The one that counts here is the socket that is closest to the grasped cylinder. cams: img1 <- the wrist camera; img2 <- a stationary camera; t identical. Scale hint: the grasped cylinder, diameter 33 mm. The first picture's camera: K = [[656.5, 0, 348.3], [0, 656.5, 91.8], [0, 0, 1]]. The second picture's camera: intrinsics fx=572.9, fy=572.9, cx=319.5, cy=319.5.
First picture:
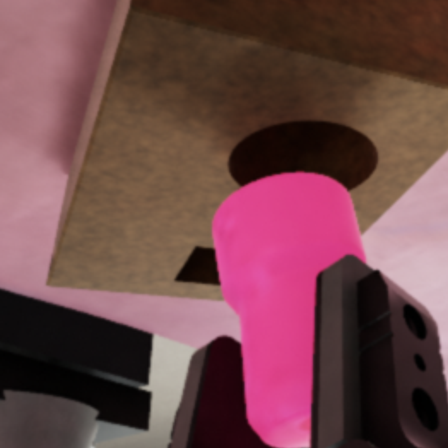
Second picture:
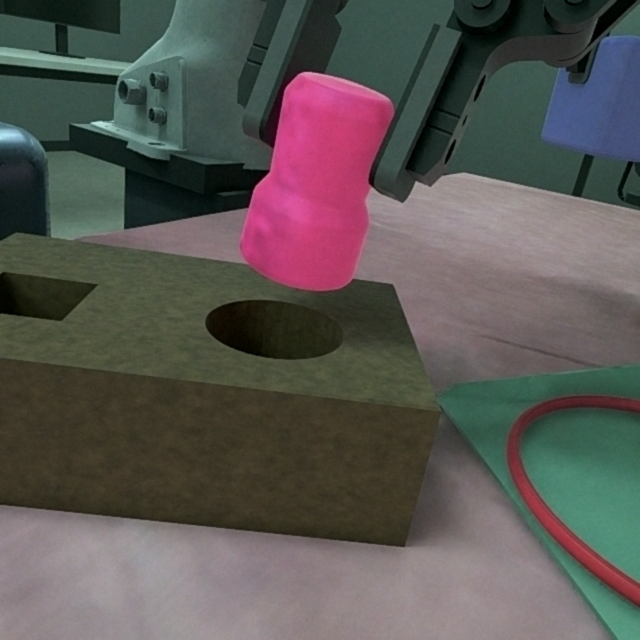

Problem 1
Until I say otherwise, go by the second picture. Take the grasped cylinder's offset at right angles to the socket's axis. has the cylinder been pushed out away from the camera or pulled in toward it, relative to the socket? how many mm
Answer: pushed out away from the camera, 8 mm
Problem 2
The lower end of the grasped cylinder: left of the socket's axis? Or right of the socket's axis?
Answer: right
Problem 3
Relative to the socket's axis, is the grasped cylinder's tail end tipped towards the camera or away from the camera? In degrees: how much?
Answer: towards, 6°
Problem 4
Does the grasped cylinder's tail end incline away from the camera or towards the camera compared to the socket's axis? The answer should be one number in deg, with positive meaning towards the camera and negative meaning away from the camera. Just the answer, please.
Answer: 6
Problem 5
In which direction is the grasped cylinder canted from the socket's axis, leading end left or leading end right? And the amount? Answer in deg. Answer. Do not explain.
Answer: left, 7°
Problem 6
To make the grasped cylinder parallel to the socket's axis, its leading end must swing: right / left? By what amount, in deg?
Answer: right, 7°
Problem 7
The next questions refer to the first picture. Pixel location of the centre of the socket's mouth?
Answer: (303, 164)
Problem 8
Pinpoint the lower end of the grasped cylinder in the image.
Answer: (282, 210)
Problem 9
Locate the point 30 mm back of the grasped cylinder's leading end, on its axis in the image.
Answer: (306, 332)
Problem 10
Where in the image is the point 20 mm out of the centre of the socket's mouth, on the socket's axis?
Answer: (307, 235)
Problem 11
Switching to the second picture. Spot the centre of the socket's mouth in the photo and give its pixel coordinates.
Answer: (275, 326)
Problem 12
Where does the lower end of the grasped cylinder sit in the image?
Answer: (295, 264)
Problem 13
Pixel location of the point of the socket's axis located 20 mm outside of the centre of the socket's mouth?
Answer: (284, 258)
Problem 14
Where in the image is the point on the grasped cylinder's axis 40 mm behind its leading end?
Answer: (336, 121)
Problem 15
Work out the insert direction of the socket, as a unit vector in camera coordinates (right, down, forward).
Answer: [-0.15, 0.91, 0.39]
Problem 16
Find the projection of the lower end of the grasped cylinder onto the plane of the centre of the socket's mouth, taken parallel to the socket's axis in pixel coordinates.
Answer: (288, 317)
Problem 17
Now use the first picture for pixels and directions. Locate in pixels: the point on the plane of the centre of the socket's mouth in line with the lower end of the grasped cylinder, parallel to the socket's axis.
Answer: (280, 152)
